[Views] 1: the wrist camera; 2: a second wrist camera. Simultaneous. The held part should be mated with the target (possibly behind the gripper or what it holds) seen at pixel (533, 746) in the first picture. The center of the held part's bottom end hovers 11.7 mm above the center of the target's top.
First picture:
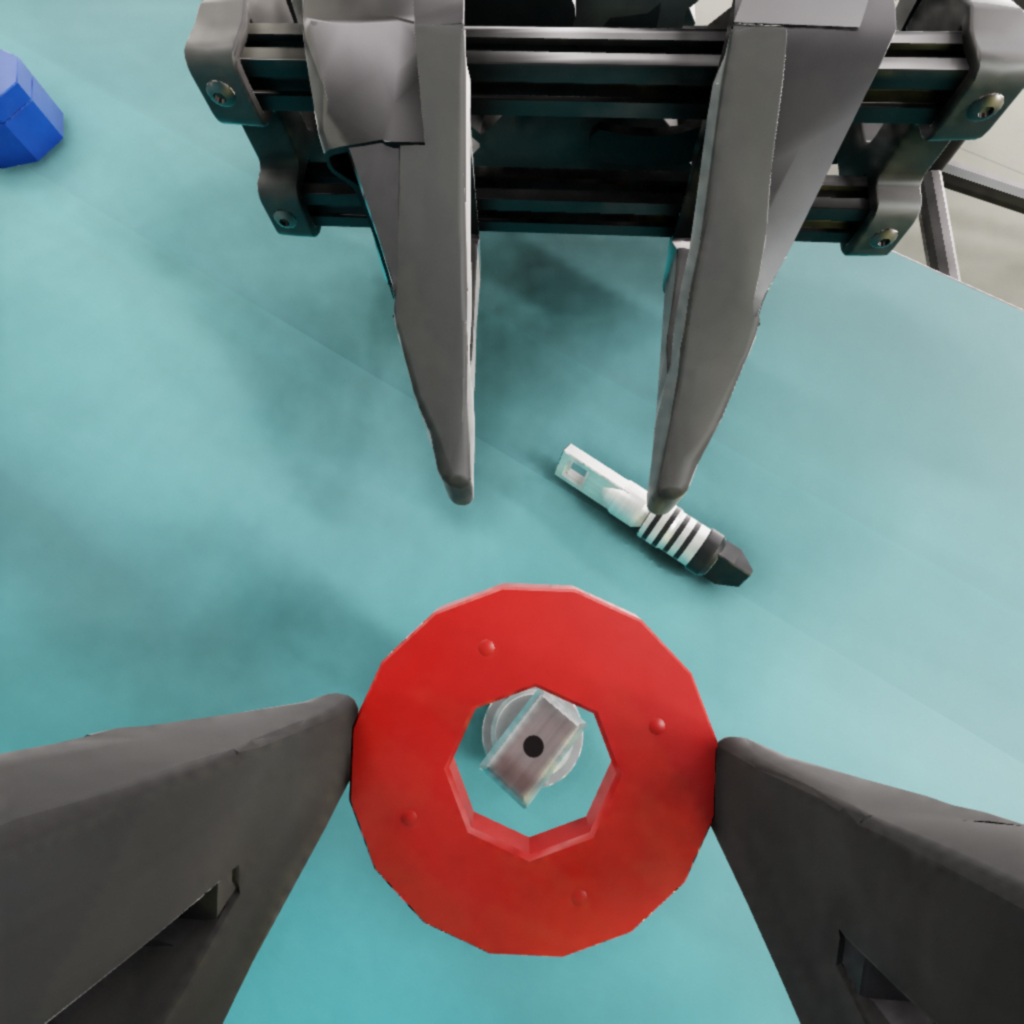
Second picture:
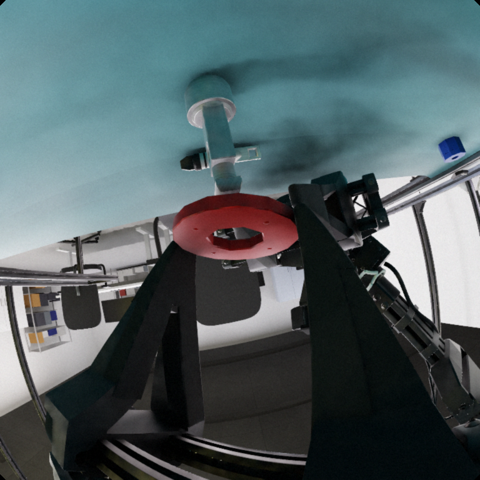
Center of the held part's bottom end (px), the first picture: (531, 755)
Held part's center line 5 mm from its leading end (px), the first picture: (532, 773)
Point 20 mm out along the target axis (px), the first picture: (534, 759)
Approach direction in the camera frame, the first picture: [0.03, 0.32, 0.95]
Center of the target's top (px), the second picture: (229, 197)
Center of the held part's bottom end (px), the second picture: (235, 227)
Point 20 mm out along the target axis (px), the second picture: (240, 250)
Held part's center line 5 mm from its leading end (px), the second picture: (236, 240)
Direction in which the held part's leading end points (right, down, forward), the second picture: [-0.02, -0.92, 0.39]
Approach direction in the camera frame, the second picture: [-0.20, -0.97, 0.14]
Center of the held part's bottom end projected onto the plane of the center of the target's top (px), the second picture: (229, 196)
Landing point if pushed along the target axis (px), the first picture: (531, 748)

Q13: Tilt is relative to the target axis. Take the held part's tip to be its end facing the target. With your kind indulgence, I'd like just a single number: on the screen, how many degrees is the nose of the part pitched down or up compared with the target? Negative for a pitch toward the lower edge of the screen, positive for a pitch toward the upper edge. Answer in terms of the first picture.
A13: +18°

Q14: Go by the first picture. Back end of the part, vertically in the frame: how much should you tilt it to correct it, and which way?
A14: 18°, up

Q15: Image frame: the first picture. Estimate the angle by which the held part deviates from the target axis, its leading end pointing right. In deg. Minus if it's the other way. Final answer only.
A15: -1

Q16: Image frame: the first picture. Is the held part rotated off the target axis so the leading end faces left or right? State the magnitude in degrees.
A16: Left, 1 deg

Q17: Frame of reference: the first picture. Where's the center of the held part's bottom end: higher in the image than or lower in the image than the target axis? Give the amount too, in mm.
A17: Lower, 0.2 mm
